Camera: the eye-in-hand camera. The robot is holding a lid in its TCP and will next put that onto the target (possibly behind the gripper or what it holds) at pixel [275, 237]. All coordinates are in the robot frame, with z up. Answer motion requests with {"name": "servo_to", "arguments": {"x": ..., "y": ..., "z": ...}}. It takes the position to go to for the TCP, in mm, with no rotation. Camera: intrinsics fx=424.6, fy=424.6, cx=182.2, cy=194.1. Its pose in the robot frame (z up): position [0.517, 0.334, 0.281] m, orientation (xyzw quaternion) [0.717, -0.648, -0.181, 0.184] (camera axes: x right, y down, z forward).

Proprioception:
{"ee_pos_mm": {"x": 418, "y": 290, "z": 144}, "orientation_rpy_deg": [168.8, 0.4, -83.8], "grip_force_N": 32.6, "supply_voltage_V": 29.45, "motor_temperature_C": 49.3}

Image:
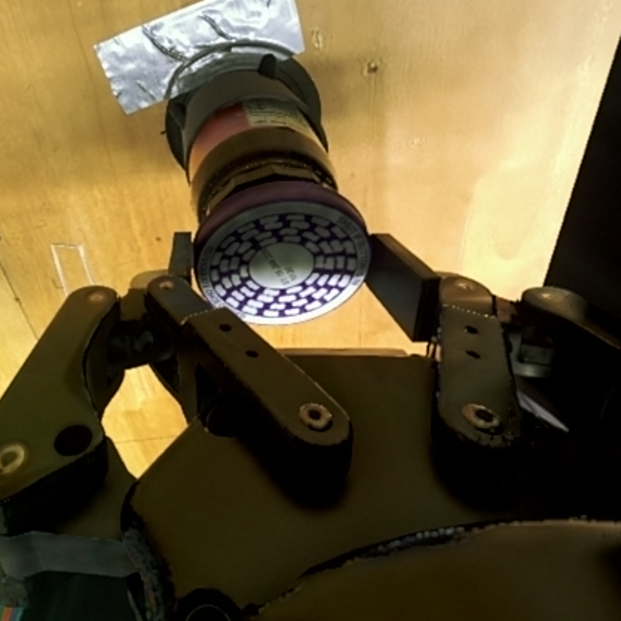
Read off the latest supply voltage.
29.45 V
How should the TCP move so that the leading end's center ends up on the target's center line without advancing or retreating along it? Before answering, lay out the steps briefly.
Now at {"x": 418, "y": 290, "z": 144}
Move by {"x": -3, "y": -2, "z": 0}
x: 418 - 3 = 415
y: 290 - 2 = 288
z: 144 + 0 = 144
Answer: {"name": "servo_to", "arguments": {"x": 415, "y": 288, "z": 144}}
